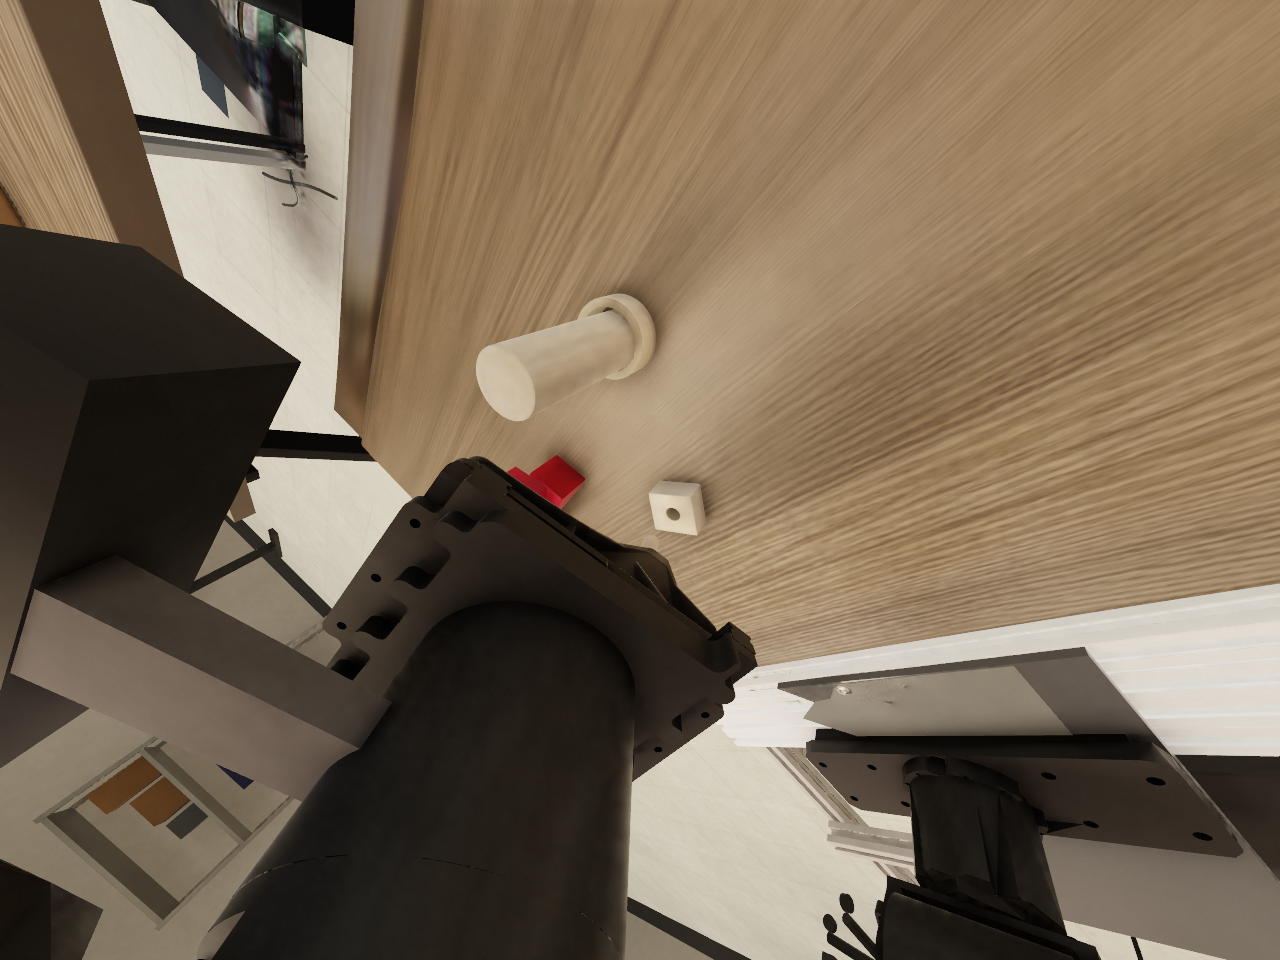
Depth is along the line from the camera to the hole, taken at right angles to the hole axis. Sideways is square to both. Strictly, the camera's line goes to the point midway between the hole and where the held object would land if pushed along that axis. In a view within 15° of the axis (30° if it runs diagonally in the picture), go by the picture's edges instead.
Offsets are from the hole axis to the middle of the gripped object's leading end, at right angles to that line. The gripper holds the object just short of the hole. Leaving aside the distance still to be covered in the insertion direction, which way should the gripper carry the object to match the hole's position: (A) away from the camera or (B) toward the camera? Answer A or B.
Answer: B

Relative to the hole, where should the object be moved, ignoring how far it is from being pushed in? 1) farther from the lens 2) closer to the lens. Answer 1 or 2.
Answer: 2

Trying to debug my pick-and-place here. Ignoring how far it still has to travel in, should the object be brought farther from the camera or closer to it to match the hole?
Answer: Closer

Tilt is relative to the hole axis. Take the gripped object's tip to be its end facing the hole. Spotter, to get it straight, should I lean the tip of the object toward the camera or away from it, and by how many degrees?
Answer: Toward the camera, 25°

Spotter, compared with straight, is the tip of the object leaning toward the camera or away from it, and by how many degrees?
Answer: Away from the camera, 25°

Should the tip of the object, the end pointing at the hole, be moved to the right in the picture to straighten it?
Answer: Yes

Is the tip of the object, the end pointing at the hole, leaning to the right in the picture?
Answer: No

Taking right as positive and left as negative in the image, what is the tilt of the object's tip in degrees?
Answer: -8°
